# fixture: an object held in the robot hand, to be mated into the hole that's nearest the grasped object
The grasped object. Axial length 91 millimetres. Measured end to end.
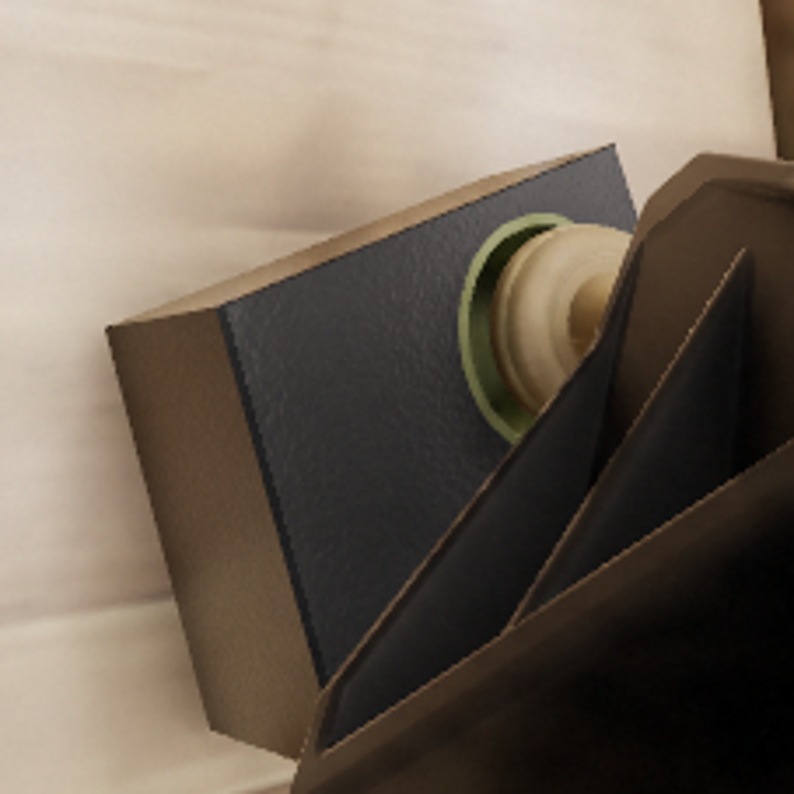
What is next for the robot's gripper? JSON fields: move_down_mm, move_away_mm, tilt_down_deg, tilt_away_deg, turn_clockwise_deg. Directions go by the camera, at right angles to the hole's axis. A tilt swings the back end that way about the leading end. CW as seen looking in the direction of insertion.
{"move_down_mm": 0.1, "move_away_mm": -1.6, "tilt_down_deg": -1, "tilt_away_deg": 16, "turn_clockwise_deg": 0}
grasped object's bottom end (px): (575, 326)
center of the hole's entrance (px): (549, 330)
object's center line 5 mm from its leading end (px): (589, 325)
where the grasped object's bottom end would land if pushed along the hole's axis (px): (557, 328)
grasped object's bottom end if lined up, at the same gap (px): (567, 327)
